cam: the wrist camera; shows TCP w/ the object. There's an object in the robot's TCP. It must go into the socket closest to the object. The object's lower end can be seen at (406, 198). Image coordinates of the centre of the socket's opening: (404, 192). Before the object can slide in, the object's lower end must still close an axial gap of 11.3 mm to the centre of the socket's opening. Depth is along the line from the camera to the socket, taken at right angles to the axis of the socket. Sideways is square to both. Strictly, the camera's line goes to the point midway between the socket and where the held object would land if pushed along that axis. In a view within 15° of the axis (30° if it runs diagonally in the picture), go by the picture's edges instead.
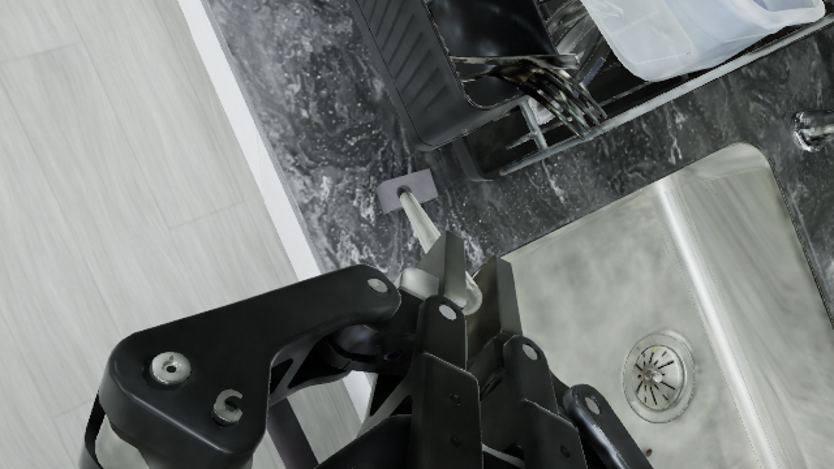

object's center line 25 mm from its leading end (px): (410, 204)
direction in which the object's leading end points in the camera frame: [-0.10, -0.21, 0.97]
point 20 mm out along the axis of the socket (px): (411, 187)
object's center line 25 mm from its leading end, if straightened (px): (417, 193)
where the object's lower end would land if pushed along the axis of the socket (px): (402, 200)
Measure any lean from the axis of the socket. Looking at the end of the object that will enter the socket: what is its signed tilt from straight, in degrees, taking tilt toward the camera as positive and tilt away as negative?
-17.6°
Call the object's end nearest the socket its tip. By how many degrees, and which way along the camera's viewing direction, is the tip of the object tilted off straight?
17.6° away from the camera
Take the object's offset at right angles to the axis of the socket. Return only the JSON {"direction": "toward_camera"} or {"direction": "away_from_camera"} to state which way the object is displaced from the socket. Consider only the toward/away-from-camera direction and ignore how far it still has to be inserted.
{"direction": "toward_camera"}
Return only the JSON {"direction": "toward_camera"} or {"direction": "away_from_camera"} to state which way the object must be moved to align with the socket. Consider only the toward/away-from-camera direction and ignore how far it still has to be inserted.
{"direction": "away_from_camera"}
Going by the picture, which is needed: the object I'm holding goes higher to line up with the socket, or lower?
higher
